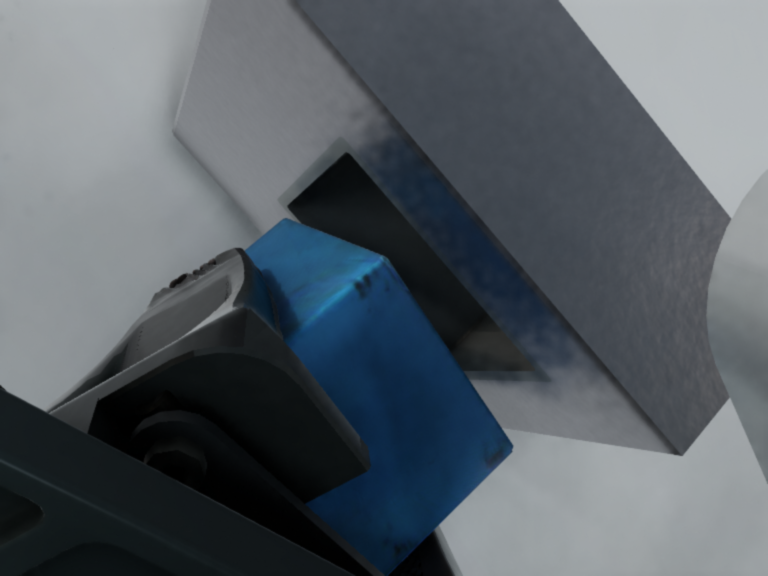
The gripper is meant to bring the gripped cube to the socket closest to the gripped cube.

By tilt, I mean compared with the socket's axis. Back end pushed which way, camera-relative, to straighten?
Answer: Toward the camera.

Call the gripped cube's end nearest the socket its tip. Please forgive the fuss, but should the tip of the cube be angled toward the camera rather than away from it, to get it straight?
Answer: No

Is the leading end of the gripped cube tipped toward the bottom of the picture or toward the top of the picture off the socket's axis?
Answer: down

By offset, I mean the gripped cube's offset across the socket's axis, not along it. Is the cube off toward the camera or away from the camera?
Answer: away from the camera

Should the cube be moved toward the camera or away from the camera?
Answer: toward the camera

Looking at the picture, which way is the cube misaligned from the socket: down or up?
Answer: Down

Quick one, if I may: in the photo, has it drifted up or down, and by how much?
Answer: Down, 6.4 mm

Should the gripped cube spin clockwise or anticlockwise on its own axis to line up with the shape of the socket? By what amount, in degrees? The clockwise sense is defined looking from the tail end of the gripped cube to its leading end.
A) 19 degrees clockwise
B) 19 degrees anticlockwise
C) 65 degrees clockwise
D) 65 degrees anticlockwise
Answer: B

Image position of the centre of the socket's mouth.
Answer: (396, 278)

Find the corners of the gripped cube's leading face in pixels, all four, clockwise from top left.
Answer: (284, 214), (387, 254), (519, 450), (399, 373)

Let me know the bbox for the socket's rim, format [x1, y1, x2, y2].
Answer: [285, 150, 538, 371]

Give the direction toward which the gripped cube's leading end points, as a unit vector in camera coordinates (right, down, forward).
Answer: [0.74, -0.64, 0.22]

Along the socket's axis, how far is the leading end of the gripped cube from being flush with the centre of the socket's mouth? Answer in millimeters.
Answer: 5.5 mm

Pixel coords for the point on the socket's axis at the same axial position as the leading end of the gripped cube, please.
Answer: (377, 297)

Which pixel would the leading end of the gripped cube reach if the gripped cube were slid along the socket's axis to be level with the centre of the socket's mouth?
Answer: (412, 307)

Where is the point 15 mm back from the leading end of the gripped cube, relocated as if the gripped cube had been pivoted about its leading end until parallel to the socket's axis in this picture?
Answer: (343, 376)
